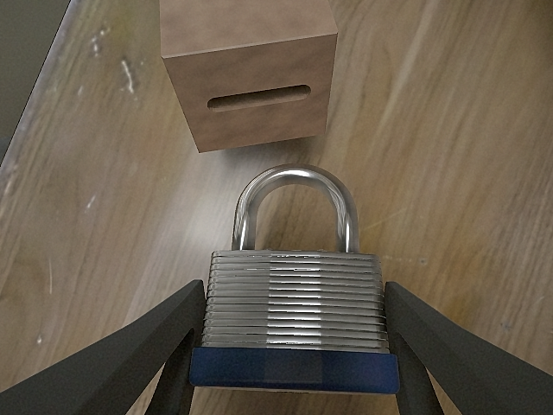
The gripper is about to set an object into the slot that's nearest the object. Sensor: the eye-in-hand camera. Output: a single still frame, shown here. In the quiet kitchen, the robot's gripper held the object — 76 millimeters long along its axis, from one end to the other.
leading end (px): (296, 164)
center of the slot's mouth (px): (259, 98)
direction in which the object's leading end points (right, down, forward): [0.04, -0.89, 0.46]
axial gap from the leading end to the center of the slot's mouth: 34.5 mm
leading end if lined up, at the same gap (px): (272, 169)
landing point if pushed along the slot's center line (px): (281, 94)
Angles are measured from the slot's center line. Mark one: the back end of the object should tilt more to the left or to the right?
right
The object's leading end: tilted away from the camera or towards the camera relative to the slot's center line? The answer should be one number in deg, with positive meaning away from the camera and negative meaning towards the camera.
+2.4
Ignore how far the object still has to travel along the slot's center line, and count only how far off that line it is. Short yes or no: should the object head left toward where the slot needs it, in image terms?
Yes
